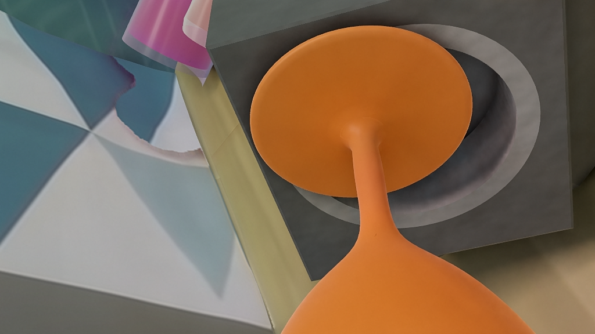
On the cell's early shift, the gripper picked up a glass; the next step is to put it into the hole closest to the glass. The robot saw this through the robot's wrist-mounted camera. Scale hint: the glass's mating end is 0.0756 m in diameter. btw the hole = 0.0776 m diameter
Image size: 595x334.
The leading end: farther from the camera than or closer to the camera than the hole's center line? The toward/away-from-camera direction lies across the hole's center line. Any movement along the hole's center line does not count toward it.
closer

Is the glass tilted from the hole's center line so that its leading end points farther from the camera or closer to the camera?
closer
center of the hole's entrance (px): (407, 139)
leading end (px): (360, 118)
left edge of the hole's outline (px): (302, 158)
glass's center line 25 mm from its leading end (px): (368, 169)
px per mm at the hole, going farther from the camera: 2.1
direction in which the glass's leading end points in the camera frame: [-0.04, -0.70, 0.71]
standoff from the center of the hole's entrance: 3.3 mm
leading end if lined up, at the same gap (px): (408, 144)
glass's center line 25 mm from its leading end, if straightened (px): (367, 166)
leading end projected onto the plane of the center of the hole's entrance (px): (359, 112)
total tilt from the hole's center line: 3°
